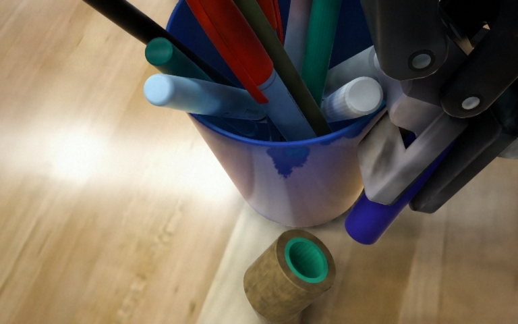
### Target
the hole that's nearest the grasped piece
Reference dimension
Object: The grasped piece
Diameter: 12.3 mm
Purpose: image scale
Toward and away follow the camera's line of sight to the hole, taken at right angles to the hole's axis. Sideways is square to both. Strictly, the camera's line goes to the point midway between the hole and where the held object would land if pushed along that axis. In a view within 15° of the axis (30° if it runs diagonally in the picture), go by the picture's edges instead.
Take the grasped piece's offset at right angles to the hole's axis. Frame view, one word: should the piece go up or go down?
up
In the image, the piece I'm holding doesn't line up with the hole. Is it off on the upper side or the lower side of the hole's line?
lower
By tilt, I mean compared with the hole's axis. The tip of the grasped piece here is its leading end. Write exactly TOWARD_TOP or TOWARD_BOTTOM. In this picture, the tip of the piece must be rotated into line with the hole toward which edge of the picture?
TOWARD_TOP
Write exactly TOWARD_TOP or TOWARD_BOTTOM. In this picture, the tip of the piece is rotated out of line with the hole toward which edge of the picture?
TOWARD_BOTTOM
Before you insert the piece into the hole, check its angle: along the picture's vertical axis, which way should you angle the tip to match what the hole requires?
Up
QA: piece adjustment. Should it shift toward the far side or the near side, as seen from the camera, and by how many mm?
Near side, 3 mm
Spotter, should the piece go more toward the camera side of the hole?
Yes
